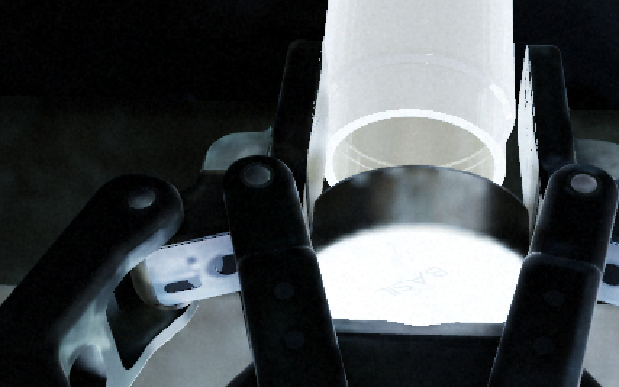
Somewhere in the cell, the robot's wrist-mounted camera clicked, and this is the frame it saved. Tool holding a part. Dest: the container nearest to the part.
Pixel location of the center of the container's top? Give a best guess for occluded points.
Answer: (413, 169)

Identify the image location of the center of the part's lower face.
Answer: (420, 228)

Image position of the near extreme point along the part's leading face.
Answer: (423, 163)

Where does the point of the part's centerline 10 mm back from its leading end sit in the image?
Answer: (418, 273)

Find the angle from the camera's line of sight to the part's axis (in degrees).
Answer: 59°

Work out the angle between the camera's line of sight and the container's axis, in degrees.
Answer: 53°

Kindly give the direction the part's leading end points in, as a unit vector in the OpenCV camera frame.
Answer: [0.02, -0.86, 0.52]

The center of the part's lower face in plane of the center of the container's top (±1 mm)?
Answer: No

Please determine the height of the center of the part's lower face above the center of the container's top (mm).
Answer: 17.9 mm

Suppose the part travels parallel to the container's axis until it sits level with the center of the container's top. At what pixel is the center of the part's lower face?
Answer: (423, 156)

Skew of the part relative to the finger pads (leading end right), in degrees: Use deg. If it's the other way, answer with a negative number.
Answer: 0

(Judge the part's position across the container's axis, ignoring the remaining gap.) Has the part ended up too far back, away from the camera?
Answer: No

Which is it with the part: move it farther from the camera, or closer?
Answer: Move it farther from the camera, 4.6 mm.

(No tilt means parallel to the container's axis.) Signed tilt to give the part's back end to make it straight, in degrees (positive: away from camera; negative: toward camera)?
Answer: -2°

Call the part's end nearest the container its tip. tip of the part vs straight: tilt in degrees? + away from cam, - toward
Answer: -2°

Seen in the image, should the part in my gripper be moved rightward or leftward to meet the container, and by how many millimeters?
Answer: Leftward, 1.8 mm
